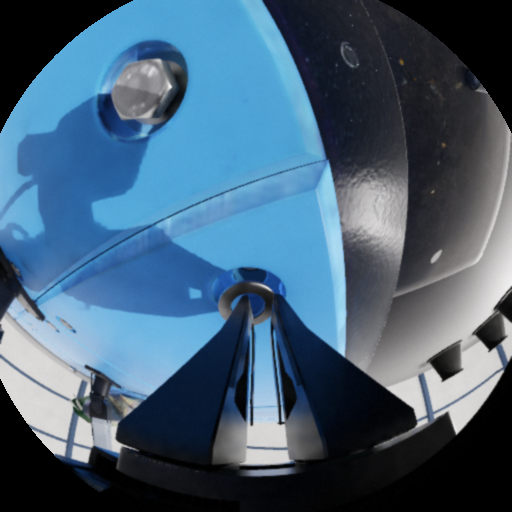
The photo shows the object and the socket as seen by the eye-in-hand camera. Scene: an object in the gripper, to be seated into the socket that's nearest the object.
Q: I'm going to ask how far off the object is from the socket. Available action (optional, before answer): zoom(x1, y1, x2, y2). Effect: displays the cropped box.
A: zoom(180, 210, 320, 350)
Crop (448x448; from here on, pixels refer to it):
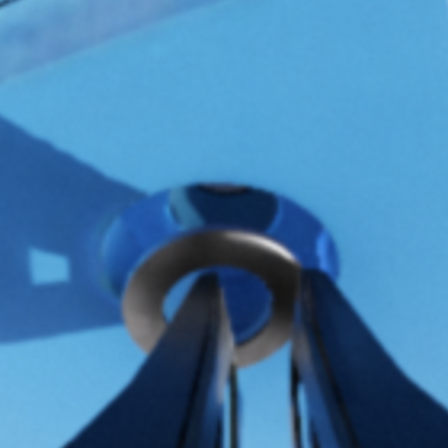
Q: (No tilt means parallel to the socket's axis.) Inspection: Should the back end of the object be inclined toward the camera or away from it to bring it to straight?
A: The back end should be inclined 13° away from the camera.
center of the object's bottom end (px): x=215, y=300
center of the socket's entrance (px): x=219, y=271
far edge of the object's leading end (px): x=215, y=364
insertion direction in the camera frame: [0.02, -0.63, 0.78]
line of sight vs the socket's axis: 50°
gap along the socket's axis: 0.006 m
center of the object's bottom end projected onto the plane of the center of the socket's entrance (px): x=217, y=270
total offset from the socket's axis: 0.001 m
